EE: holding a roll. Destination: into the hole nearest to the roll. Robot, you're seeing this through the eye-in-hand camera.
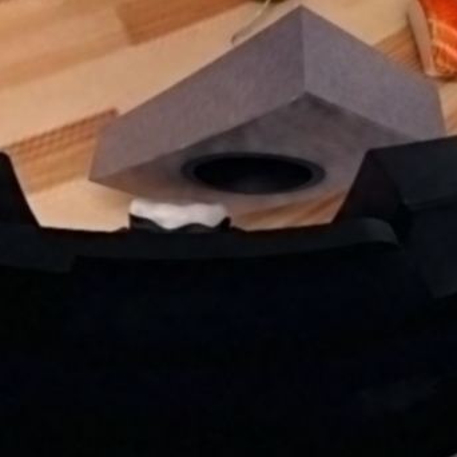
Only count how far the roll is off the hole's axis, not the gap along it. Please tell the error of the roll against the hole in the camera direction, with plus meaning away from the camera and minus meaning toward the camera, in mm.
+12 mm
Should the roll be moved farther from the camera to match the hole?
No
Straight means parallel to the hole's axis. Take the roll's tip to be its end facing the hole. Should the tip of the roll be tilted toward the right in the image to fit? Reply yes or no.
yes
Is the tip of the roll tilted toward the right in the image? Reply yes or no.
no
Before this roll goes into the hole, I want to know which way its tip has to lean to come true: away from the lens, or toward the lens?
Away from the lens
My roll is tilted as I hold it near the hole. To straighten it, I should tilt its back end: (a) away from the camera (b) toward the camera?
b
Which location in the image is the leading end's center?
(179, 199)
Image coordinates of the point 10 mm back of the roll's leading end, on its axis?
(178, 227)
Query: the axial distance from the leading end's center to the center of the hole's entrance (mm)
7 mm
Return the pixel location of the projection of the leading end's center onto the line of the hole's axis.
(251, 196)
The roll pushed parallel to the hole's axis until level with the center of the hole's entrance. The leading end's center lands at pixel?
(182, 181)
